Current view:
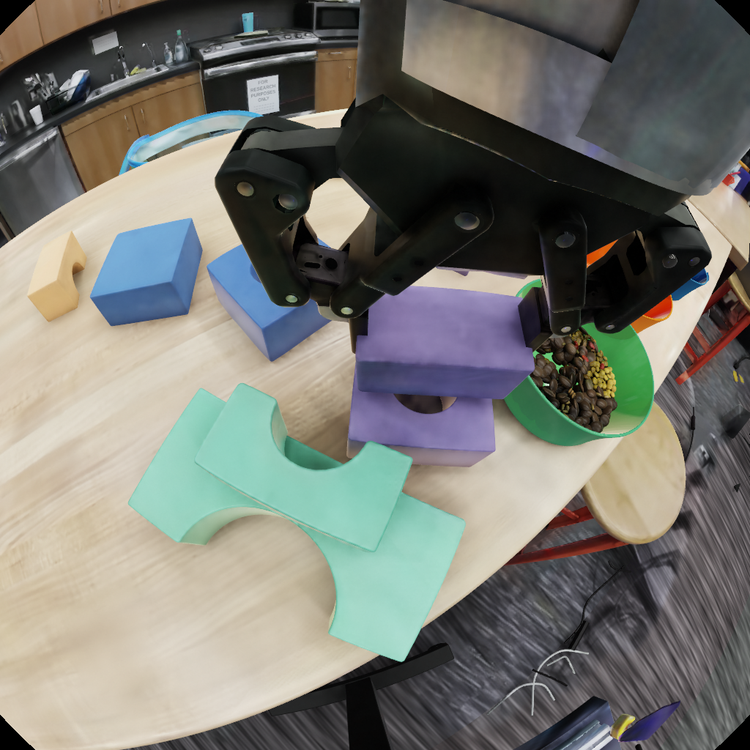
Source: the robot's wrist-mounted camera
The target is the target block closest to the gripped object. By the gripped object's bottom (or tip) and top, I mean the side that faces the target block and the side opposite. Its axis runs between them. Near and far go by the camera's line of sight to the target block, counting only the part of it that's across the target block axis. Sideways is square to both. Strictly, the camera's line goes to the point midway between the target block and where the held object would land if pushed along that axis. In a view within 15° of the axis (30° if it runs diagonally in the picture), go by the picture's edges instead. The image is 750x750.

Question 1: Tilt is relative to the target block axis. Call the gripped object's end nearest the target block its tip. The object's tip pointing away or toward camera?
away
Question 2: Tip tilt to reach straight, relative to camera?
6.5° toward the camera.
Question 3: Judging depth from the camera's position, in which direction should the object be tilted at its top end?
Away from the camera's position
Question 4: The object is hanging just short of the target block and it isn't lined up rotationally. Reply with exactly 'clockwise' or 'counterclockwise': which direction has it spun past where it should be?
counterclockwise
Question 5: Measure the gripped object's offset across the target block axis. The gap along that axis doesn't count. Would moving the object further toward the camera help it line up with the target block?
Yes
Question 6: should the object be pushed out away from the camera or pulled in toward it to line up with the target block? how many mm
pulled in toward the camera, 6.0 mm
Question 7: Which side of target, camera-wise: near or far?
Far.
